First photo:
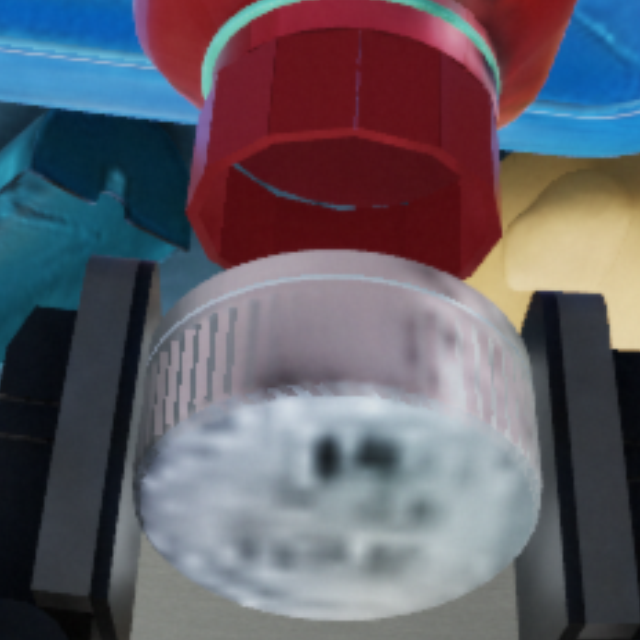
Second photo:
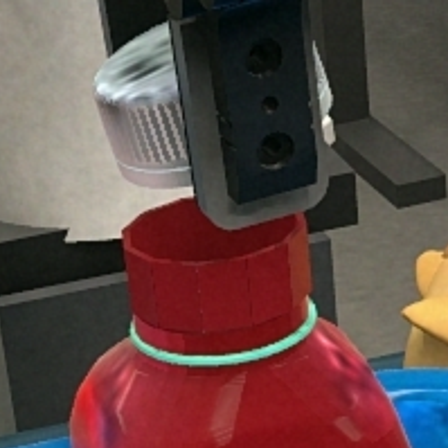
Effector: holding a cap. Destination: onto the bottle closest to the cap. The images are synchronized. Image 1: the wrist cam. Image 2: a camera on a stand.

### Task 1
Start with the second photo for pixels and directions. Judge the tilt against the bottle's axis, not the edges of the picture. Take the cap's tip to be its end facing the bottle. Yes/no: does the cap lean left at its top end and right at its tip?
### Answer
yes
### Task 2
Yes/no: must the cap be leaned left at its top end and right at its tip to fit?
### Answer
no
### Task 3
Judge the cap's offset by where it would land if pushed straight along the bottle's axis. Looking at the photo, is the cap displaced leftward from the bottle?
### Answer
No
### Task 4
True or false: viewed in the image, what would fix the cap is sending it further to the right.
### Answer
False
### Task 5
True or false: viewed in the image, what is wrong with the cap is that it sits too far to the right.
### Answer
True
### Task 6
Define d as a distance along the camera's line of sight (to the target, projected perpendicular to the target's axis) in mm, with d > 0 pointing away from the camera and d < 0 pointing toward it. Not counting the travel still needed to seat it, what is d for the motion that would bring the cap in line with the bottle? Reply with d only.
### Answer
-1
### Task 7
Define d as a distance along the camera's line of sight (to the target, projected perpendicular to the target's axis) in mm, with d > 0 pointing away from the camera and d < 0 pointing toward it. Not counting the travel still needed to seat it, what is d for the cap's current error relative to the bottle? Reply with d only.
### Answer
1
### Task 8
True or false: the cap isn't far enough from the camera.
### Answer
False
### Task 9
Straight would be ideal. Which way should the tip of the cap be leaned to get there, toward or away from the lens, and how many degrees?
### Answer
Toward the lens, 4°
